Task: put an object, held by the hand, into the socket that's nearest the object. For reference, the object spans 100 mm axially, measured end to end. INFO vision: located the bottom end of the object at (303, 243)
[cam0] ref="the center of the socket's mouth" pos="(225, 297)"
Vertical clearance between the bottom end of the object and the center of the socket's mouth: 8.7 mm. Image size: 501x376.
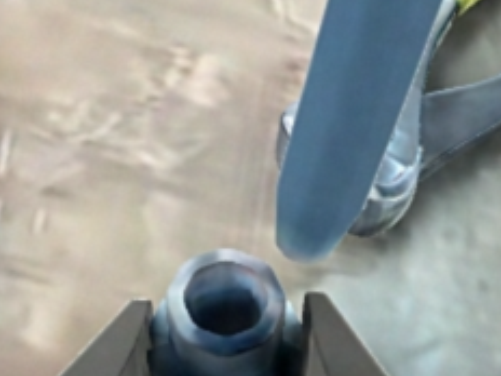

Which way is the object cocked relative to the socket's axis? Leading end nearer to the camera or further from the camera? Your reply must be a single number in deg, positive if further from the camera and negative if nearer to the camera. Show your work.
Leading end at (303, 243)
20 mm back along its center line: (347, 111)
If it were straight, that would be at (321, 141)
The difference has a component of 38.0 px further from the camera
At about 7.84 px/mm, that's 38.0 / 7.84 = 4.8 mm
Its back end leans asin(4.8 / 20) = 14° that way, so its leading end points nearer to the camera
Answer: -14
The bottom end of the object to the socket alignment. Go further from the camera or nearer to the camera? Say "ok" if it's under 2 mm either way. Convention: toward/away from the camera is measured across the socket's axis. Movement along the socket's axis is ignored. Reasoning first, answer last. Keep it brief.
Leading end at (303, 243), socket at (225, 297)
Gap along the axis ≈ 8.7 mm
Pushed straight in, it lands at (297, 276)
Its miss has a component of 28.9 px further from the camera
Scale that way ≈ 7.04 px/mm
Offset = 28.9 / 7.04 = 4.1 mm
Answer: nearer
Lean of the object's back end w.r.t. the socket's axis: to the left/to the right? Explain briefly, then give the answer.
Leading end at (303, 243)
20 mm back along its center line: (347, 111)
If it were straight, that would be at (321, 141)
The difference has a component of 25.5 px to the right
At about 9.99 px/mm, that's 25.5 / 9.99 = 2.6 mm
Its back end leans asin(2.6 / 20) = 7° that way, so its leading end points to the left
Answer: right
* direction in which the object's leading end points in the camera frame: [-0.21, 0.82, 0.54]
